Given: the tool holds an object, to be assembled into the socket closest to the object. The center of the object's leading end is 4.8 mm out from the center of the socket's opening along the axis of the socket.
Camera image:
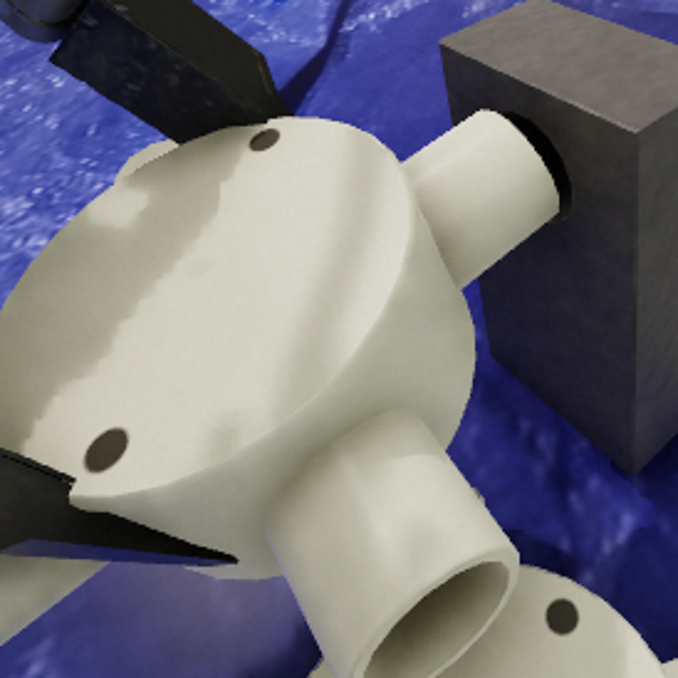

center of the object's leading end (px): [518, 162]
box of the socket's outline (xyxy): [486, 111, 571, 223]
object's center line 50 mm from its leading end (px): [293, 327]
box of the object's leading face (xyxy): [479, 108, 560, 214]
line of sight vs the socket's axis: 59°
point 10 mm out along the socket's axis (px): [489, 191]
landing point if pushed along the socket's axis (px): [537, 151]
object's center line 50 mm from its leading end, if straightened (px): [282, 303]
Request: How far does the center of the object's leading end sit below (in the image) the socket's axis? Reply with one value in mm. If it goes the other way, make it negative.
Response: -2
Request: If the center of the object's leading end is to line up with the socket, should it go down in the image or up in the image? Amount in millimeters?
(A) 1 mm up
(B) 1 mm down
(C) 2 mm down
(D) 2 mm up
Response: C
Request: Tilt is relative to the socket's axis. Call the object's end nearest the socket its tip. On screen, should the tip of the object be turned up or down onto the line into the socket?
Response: down
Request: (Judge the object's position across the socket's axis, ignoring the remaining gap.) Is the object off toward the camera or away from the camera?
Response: toward the camera
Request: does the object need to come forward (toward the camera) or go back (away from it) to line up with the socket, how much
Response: back, 7 mm
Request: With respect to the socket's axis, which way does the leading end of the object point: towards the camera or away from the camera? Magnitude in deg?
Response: towards, 13°
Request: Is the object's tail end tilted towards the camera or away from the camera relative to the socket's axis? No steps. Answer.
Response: away
